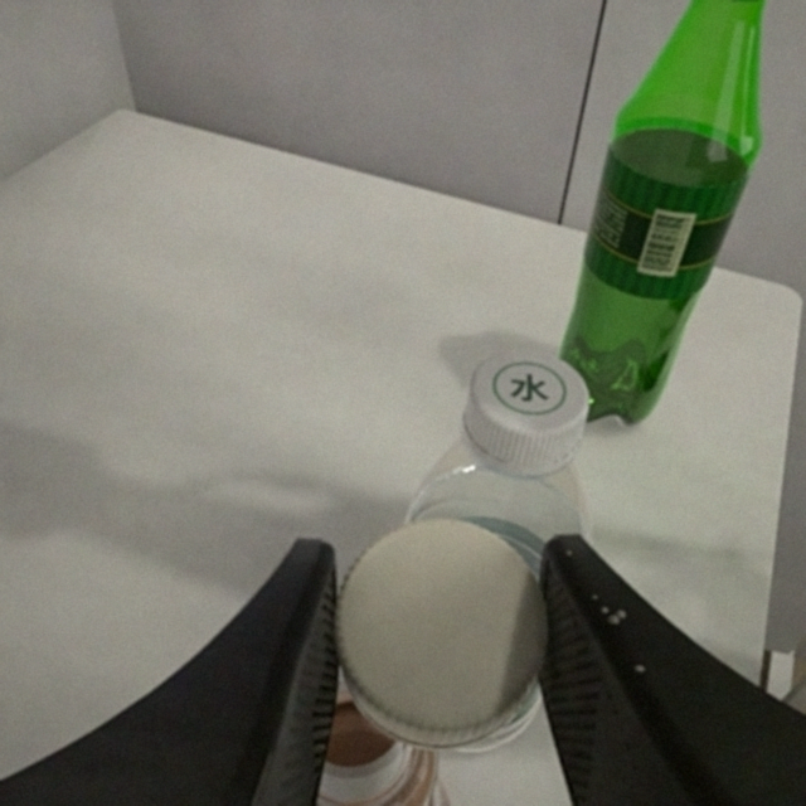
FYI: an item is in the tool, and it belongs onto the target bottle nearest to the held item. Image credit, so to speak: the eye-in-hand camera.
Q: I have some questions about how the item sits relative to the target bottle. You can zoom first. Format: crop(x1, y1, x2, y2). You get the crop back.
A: crop(220, 326, 700, 806)
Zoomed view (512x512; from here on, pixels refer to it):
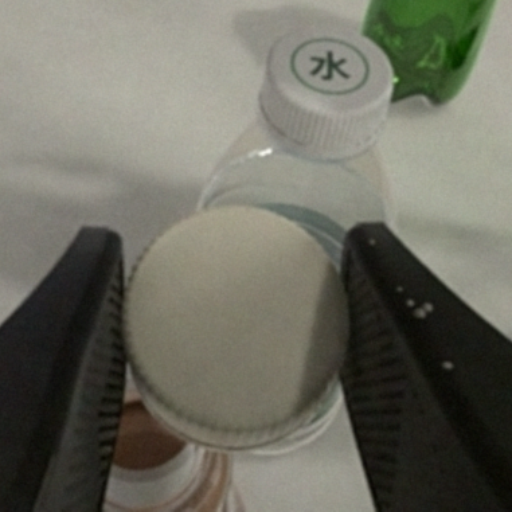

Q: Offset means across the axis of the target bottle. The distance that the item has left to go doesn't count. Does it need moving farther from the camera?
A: Yes.

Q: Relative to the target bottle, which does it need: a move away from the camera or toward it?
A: away

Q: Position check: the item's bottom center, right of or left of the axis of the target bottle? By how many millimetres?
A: right, 14.6 mm

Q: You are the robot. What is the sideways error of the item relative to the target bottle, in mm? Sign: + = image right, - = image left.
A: +14.6 mm

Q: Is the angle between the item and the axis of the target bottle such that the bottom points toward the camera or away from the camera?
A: away
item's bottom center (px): (232, 339)
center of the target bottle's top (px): (140, 410)
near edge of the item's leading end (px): (230, 453)
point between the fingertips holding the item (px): (232, 273)
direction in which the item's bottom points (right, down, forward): [0.01, 0.54, 0.84]
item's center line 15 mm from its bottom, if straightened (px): (239, 288)
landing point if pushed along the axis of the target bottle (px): (218, 431)
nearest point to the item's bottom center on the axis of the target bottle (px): (137, 315)
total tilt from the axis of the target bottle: 12°
